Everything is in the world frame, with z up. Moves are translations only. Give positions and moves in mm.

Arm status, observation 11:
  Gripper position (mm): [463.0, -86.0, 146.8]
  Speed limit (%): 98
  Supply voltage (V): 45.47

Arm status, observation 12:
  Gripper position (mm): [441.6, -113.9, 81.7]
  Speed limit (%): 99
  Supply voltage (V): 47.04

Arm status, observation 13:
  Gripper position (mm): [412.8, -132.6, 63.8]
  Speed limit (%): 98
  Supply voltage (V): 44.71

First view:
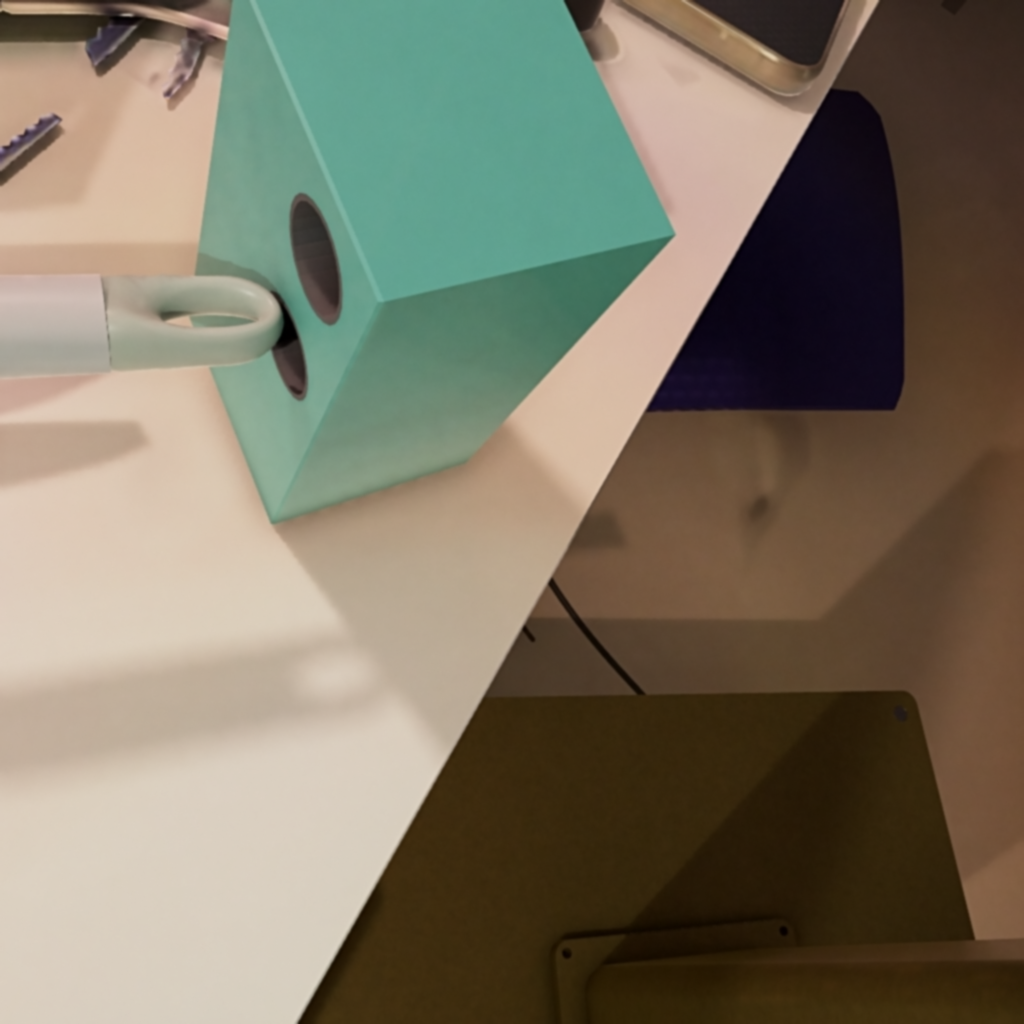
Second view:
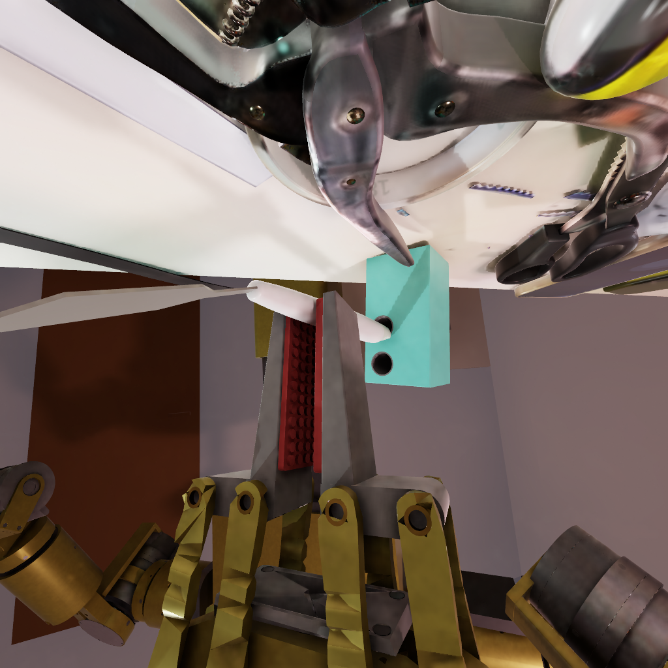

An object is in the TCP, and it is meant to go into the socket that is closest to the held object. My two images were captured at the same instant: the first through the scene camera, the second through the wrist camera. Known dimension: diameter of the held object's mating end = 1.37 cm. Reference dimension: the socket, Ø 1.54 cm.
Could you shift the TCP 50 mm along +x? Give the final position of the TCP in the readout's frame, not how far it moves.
[462.8, -132.6, 63.8]
